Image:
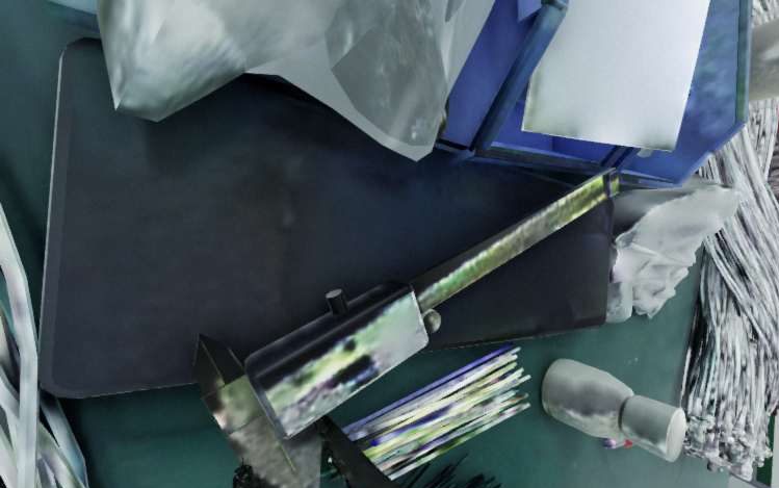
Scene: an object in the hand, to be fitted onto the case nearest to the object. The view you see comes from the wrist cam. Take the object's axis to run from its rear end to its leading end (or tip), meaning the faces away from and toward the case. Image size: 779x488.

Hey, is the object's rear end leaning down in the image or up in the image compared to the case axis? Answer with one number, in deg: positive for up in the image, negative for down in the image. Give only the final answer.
-5
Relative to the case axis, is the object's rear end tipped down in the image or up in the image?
Down
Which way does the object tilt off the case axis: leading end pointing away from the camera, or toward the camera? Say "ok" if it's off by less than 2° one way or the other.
ok
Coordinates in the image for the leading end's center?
(483, 260)
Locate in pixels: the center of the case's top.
(468, 250)
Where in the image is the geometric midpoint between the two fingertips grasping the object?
(284, 445)
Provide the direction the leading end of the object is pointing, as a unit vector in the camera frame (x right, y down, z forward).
[-0.52, -0.13, 0.85]
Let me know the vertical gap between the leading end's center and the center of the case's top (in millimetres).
11.0 mm
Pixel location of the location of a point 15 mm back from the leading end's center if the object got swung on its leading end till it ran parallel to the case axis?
(509, 262)
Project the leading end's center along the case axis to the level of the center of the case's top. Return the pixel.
(467, 258)
